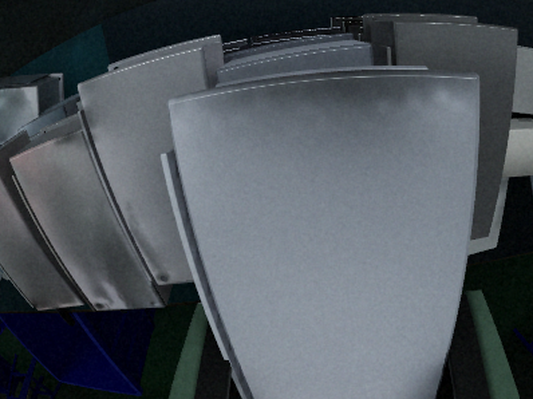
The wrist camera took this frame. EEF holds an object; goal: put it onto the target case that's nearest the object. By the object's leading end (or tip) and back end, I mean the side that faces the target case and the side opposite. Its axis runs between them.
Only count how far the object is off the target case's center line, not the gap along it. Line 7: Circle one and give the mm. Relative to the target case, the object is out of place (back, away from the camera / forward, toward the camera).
Back, away from the camera, 6.5 mm
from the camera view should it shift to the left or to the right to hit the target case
to the left
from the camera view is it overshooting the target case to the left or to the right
to the right
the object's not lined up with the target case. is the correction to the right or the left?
to the left
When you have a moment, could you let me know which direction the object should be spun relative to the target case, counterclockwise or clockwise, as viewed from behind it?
Counterclockwise
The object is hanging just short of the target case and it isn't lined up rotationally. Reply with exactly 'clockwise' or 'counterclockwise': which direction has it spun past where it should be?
clockwise
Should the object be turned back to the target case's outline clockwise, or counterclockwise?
counterclockwise
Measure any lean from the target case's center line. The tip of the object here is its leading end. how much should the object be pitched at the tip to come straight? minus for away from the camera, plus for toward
+13°
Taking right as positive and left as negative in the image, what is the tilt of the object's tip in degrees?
7°
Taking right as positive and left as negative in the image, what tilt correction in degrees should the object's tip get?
-7°
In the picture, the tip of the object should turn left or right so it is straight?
left
